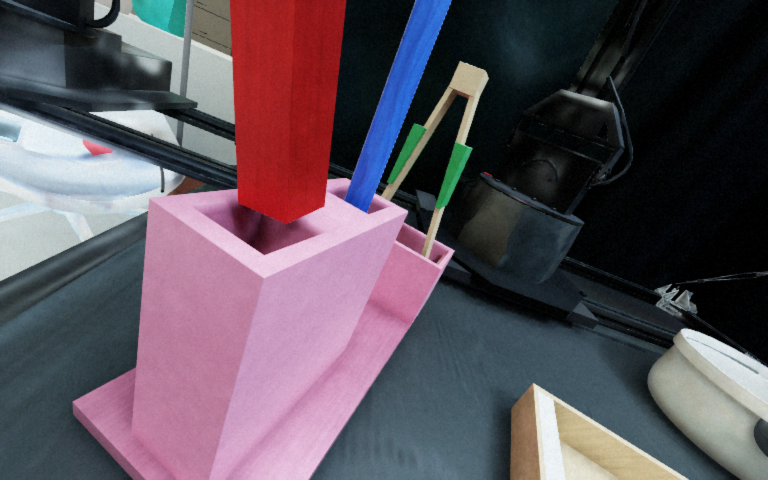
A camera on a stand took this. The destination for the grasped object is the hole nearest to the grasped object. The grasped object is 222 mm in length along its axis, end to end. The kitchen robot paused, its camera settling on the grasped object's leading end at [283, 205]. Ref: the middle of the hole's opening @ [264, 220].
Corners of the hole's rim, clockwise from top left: [193, 206], [265, 196], [323, 231], [264, 253]
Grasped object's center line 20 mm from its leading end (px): [286, 123]
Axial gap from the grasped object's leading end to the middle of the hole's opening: 5 mm
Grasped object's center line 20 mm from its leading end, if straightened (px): [304, 128]
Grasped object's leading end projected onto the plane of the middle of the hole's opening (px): [279, 221]

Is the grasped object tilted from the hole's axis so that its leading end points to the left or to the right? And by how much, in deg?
Right, 11°

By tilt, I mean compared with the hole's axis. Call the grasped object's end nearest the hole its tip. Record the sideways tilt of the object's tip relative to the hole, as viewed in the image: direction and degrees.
Right, 11°

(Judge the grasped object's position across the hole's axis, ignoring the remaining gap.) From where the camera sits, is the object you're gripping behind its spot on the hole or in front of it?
Behind

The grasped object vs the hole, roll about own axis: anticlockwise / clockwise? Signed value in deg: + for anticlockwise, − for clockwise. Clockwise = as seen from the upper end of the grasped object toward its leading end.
1
